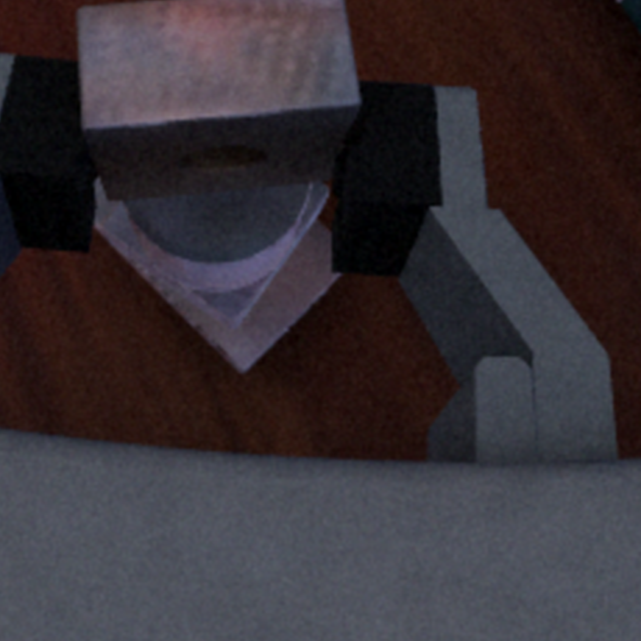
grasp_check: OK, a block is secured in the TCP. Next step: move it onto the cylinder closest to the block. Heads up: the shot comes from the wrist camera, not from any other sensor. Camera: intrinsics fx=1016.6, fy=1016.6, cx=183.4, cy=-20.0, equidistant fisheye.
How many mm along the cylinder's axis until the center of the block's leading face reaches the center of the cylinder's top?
Can't tell exactly when looking along the axis: about 10 to 26 mm. A side view would help.
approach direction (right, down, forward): [0.03, 0.42, 0.91]

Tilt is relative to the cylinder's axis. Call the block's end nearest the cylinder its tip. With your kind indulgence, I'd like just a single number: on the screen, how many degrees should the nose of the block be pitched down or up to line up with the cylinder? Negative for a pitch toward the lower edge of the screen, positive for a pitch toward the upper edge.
+2°

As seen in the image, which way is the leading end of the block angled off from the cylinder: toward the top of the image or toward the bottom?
bottom
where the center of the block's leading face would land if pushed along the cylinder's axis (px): (215, 171)

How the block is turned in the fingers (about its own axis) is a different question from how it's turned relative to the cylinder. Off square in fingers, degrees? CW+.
-10°

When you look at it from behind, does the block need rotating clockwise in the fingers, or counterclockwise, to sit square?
clockwise
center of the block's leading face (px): (214, 140)
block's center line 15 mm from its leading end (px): (215, 100)
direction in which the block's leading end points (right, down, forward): [0.02, 0.46, 0.89]
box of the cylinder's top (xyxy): [116, 76, 313, 265]
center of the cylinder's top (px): (214, 168)
